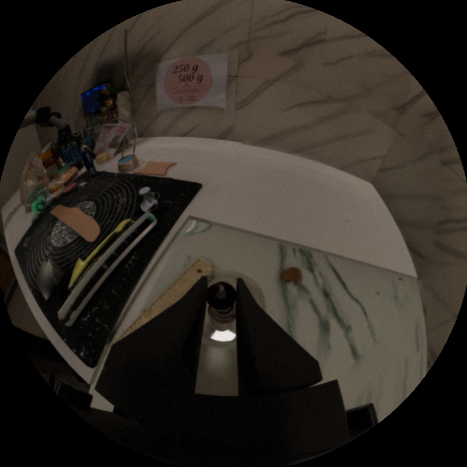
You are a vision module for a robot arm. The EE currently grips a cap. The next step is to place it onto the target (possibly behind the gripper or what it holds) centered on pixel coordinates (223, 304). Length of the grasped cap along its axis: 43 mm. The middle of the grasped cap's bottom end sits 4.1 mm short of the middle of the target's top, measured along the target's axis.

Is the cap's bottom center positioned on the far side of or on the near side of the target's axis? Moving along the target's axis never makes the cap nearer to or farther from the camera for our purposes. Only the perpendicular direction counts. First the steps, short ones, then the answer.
Bottom at [221, 298], target at [223, 304]
Gap along the axis ≈ 4.1 mm
Pushed straight on, it lands at [221, 299]
Its miss has a component of 4.9 px to the far side
Scale that way ≈ 1.22 px/mm
Offset = 4.9 / 1.22 = 4.0 mm
Answer: Far side

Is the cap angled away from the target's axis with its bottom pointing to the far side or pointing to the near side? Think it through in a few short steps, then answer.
If it were straight, the cap would be seen about 18° from end-on
It's seen about 7° from end-on
Its tail end leans 18 - 7 = 11° to the near side, so its bottom points to the far side
Answer: Far side

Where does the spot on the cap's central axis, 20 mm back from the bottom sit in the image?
[220, 294]

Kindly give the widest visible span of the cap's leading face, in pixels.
27 px

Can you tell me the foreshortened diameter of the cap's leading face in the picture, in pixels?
26 px

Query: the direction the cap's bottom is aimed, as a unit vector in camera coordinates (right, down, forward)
[-0.05, 0.50, 0.87]

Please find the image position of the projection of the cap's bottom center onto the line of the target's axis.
[223, 303]
